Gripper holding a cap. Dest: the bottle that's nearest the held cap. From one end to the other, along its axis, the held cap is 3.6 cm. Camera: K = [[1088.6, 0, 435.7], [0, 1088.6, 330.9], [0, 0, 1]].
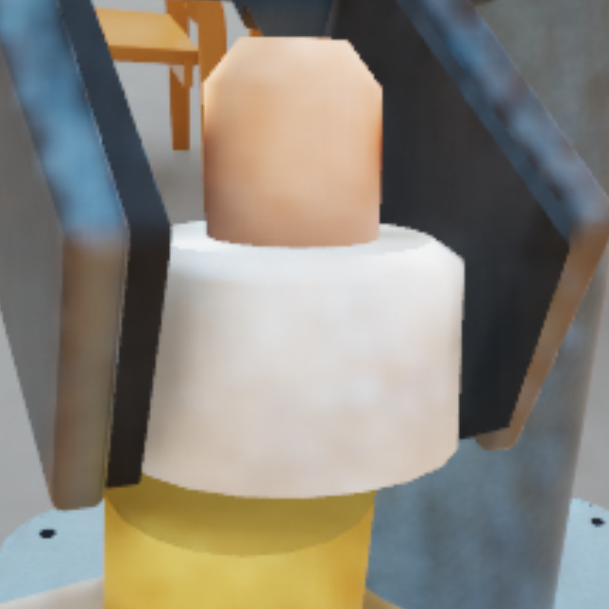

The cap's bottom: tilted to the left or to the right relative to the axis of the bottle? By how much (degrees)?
Right, 4 degrees
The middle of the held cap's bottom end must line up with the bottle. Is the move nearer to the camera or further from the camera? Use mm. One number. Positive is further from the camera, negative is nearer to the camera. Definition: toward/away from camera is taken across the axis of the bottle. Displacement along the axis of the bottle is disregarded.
-2
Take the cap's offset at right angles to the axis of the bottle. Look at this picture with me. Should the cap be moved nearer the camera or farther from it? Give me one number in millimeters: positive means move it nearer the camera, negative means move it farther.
+2 mm
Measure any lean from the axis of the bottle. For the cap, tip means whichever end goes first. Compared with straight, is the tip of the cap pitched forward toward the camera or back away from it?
The tip is pitched forward toward the camera.
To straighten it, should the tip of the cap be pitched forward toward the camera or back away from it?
The tip should be pitched back away from the camera.
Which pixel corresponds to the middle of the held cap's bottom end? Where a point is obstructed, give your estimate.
[292, 436]
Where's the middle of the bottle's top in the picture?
[243, 478]
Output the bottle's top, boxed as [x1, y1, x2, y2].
[103, 415, 377, 557]
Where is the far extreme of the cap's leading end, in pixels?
[295, 391]
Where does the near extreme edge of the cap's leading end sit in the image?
[289, 498]
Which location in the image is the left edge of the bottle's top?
[103, 470]
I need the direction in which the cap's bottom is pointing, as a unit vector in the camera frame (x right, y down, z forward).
[-0.03, 0.97, 0.22]
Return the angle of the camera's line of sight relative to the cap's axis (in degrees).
72 degrees
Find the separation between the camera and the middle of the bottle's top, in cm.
10.4 cm
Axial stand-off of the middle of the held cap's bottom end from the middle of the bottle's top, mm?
4 mm
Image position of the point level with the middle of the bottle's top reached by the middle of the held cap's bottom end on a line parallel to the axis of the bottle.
[290, 471]
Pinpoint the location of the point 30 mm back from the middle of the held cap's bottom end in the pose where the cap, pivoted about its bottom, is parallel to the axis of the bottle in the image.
[318, 121]
